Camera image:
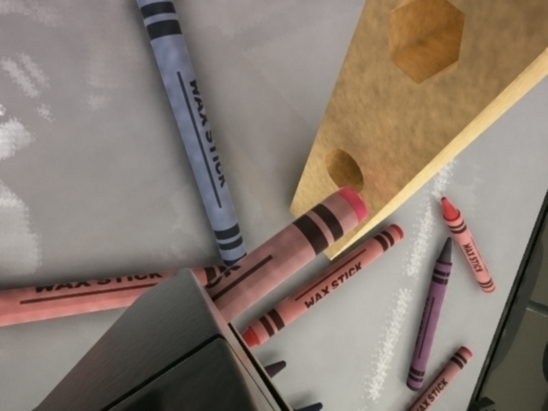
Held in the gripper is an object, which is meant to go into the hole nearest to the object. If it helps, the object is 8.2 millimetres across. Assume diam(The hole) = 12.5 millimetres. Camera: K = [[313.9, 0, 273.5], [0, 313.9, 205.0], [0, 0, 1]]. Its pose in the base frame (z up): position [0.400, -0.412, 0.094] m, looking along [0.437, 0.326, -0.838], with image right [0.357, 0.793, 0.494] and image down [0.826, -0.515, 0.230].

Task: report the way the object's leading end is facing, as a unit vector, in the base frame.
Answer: [-0.10, 0.99, 0.12]
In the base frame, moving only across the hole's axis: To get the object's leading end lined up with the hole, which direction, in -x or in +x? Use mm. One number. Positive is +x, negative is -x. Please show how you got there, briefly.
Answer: Move down in the image ≈ -6.8 mm, along [0.84, 0.00, 0.54]
Move away from the camera ≈ 6.8 mm, along [0.54, 0.00, -0.84]
x: -6.8 × 0.84 + 6.8 × 0.54 = -2.0 mm
Answer: -2.0
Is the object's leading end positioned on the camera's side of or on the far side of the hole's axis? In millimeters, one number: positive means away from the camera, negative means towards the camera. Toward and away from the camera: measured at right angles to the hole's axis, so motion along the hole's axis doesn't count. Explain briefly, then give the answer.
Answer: Leading end at [355, 201], hole at [343, 171]
Gap along the axis ≈ 6.2 mm
Pushed straight in, it lands at [375, 186]
Its miss has a component of 17.5 px towards the camera
Scale that way ≈ 2.57 px/mm
Offset = 17.5 / 2.57 = 6.8 mm
Answer: -6.8
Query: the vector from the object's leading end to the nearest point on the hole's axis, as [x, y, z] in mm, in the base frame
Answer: [-2.1, 0.0, -9.4]
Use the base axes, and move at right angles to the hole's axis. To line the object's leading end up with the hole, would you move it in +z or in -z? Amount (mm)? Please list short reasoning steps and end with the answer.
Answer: Move down in the image ≈ -6.8 mm, along [0.84, 0.00, 0.54]
Move away from the camera ≈ 6.8 mm, along [0.54, 0.00, -0.84]
z: -6.8 × 0.54 + 6.8 × -0.84 = -9.4 mm
Answer: 9.4 mm -z
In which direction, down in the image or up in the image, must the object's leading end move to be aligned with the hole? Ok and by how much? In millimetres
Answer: 6.8 mm up
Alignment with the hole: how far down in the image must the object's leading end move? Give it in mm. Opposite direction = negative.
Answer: -6.8
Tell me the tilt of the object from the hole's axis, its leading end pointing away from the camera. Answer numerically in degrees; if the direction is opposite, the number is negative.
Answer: -9
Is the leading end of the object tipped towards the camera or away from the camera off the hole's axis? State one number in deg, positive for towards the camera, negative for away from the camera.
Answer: 9
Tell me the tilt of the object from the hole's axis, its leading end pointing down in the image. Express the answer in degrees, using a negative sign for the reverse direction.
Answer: -1
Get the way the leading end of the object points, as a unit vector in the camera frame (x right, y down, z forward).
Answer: [0.81, -0.56, 0.18]
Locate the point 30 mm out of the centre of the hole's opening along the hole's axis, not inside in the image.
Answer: [238, 241]
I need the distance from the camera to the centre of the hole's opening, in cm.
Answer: 7.7 cm
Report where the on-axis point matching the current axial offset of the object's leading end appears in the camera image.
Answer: [324, 184]
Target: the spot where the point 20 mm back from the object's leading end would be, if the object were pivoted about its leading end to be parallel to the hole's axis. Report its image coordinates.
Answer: [279, 255]
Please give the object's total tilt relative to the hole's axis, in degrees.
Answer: 9
